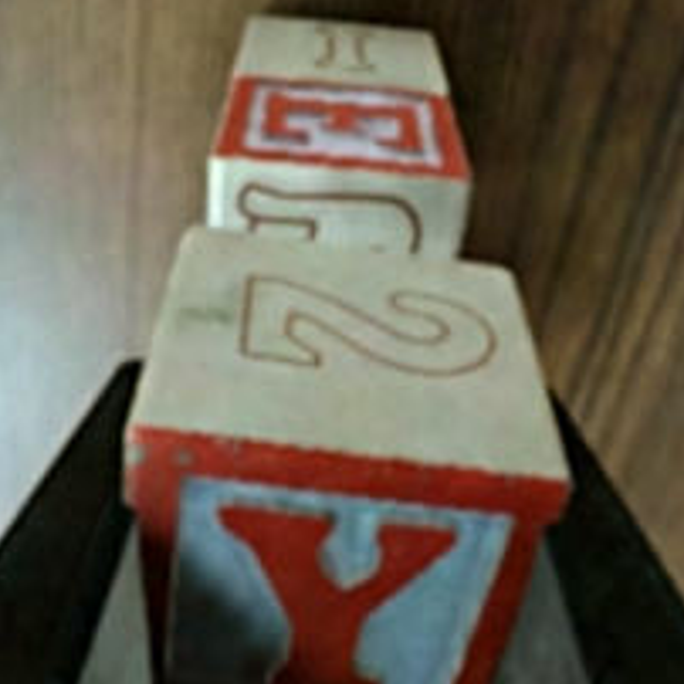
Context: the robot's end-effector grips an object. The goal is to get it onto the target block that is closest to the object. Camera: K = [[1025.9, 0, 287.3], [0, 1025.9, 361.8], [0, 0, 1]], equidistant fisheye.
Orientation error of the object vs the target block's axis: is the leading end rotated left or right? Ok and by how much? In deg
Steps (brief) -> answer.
Leading end at (327,380)
20 mm back along its center line: (324,519)
If it were straight, that would be at (323,523)
The difference has a component of 0.5 px right
At about 12.36 px/mm, that's 0.5 / 12.36 = 0.0 mm
Its back end leans asin(0.0 / 20) = 0° that way
Final answer: 0°

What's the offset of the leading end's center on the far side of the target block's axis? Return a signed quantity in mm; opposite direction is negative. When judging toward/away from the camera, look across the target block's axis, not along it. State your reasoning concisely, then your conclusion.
Leading end at (327,380), target block at (329,283)
Gap along the axis ≈ 24.1 mm
Pushed straight on, it lands at (330,259)
Its miss has a component of 23.4 px to the near side
Scale that way ≈ 7.44 px/mm
Offset = 23.4 / 7.44 = 3.1 mm
Final answer: -3.1

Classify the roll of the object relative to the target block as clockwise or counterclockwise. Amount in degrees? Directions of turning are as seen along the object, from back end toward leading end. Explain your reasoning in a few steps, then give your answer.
Across its leading end, its midline runs from (172,359) to (478,401)
Matched to the target block, that would run from (172,366) to (480,393)
So it's rolled about 3° clockwise
Final answer: 3° clockwise

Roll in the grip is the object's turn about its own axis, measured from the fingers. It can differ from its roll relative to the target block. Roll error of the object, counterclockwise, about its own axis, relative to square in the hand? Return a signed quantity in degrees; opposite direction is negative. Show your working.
Across its leading end, its midline runs from (172,359) to (478,401)
Square in the fingers, that would run from (172,371) to (481,389)
So it's rolled about 5° clockwise
Final answer: -5

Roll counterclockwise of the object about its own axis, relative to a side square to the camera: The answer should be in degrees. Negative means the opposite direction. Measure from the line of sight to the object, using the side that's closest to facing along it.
-8

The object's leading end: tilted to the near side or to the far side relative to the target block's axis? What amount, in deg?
1° to the far side
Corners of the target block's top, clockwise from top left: (210,155), (473,179), (433,396), (201,376)
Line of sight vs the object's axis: 34°
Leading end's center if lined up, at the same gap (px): (326,406)
